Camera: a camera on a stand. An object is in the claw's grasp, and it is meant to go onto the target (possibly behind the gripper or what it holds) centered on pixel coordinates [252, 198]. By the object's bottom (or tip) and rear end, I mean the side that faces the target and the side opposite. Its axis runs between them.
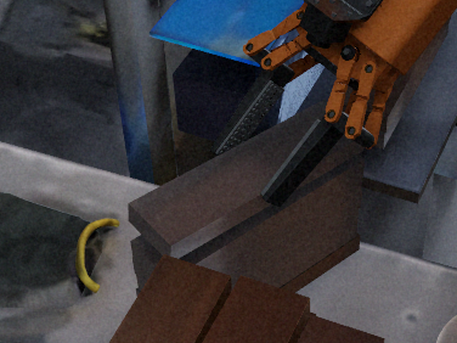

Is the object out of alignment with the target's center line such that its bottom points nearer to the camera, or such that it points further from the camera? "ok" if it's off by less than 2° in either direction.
ok
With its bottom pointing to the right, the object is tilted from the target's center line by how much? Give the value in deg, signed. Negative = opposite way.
-6
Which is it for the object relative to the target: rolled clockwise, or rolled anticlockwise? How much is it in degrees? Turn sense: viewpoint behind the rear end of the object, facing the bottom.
anticlockwise, 1°
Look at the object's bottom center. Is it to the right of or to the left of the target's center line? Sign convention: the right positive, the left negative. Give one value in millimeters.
0.0
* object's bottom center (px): (251, 184)
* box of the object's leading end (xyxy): [128, 116, 363, 263]
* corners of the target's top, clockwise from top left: (129, 240), (323, 126), (365, 159), (169, 280)
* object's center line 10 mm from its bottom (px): (252, 174)
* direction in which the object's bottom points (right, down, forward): [-0.13, 0.68, 0.72]
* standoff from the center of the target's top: 14.4 mm
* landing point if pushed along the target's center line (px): (252, 198)
